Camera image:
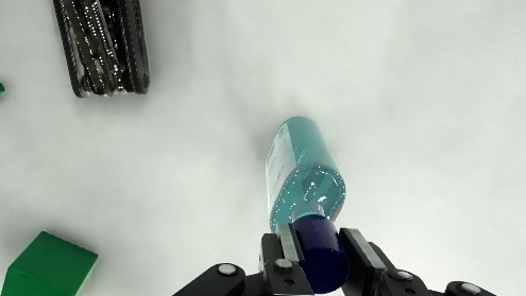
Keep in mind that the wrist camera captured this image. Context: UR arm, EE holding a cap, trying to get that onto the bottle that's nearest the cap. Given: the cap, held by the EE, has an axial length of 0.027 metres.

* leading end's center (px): x=311, y=235
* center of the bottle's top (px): x=307, y=214
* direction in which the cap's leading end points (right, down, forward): [0.08, -0.49, 0.87]
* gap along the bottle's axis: 15.1 mm
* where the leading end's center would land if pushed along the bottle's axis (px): x=307, y=218
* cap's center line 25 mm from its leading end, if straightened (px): x=319, y=269
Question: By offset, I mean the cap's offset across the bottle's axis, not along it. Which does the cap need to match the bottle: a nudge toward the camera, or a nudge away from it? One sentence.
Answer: It needs a nudge toward the camera.
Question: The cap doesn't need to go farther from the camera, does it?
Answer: No, it doesn't.
